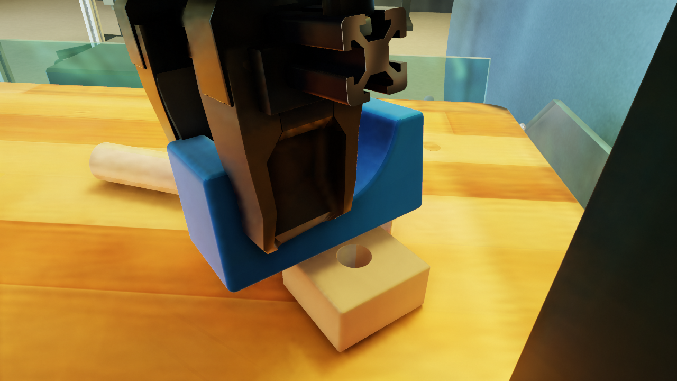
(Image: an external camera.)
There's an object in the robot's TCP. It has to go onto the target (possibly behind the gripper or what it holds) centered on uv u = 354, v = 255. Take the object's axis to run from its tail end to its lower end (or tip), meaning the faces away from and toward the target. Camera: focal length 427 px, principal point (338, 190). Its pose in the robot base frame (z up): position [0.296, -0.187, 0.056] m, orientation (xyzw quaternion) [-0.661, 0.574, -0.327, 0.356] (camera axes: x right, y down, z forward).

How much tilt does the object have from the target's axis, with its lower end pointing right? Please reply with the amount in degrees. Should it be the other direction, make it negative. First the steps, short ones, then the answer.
Lower end at (310, 224)
10 mm back along its center line: (307, 193)
If it were straight, that would be at (310, 194)
The difference has a component of 3.5 px left
At about 3.67 px/mm, that's 3.5 / 3.67 = 1.0 mm
Its tail end leans asin(1.0 / 10) = 6° that way, so its lower end points right
Answer: 6
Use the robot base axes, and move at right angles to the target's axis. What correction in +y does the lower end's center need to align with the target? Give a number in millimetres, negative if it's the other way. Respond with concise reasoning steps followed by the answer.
Move right ≈ 12.2 mm, along [0.13, -0.99, 0.00]
Move away from the camera ≈ -9.3 mm, along [0.99, 0.13, 0.00]
y: 12.2 × -0.99 + -9.3 × 0.13 = -13.3 mm
Answer: -13.3
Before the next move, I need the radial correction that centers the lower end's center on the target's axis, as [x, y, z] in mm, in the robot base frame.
[-7.7, -13.3, 0.0]
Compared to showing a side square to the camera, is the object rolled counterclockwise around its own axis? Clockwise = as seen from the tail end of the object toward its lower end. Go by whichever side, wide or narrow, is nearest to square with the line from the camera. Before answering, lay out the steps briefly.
Across its lower end, its midline runs from (208, 267) to (391, 191)
Square to the camera, that would run from (203, 237) to (414, 211)
So it's rolled about 28° counterclockwise
Answer: Yes
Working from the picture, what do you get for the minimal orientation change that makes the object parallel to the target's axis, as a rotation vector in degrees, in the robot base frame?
[6, -4, 0]
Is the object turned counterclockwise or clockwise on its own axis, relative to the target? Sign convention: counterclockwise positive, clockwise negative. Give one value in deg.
-1
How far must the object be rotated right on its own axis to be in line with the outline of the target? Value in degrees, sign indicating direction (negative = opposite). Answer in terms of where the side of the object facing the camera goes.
1
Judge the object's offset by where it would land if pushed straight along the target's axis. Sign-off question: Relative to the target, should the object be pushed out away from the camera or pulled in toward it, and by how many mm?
In toward the camera, 9.3 mm
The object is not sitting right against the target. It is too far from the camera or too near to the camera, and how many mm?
Too far from the camera, by 9.3 mm.
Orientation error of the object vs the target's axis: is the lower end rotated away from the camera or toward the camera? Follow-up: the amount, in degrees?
Toward, 5°
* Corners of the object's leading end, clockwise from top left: (190, 242), (363, 176), (423, 207), (231, 297)
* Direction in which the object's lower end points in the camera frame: [0.07, 0.89, 0.46]
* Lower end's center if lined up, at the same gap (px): (355, 246)
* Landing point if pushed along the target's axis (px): (311, 233)
